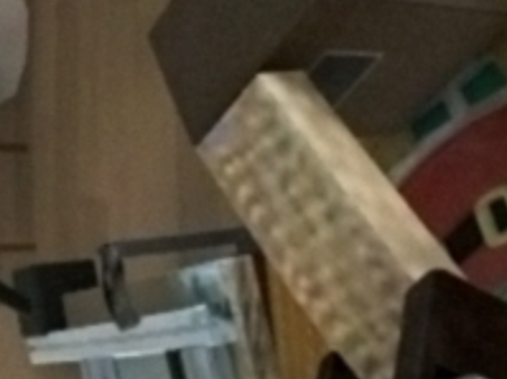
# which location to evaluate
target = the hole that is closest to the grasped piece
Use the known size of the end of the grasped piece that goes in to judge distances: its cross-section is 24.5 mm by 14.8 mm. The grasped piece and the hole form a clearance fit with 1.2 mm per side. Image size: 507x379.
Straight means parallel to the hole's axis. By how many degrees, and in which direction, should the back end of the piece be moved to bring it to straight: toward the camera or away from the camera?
5.5°, toward the camera
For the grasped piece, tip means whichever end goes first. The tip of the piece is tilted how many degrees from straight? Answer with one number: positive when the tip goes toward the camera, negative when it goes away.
+5.5°
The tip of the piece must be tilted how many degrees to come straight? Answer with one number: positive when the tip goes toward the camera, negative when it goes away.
-5.5°
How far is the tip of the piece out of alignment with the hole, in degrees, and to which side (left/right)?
8.7 degrees, left
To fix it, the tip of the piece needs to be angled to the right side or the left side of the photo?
It needs to be angled to the right side.
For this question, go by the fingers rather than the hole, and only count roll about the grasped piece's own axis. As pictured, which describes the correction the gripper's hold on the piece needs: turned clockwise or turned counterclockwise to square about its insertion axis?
It needs to be turned counterclockwise.
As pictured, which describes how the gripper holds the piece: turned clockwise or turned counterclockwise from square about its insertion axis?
It's held turned clockwise from square.
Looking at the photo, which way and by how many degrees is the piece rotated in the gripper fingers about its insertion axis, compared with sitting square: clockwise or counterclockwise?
clockwise, 5.9°
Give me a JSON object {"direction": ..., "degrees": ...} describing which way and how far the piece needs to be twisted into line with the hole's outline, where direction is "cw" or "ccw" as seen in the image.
{"direction": "ccw", "degrees": 4.8}
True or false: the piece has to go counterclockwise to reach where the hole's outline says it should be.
True.
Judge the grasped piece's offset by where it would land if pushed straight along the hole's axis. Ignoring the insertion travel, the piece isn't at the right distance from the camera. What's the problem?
It's too close to the camera.
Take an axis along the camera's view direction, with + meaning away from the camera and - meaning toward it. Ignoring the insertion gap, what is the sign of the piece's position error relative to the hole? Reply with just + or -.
-
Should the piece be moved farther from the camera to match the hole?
Yes
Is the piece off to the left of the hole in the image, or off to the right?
It's off to the left.
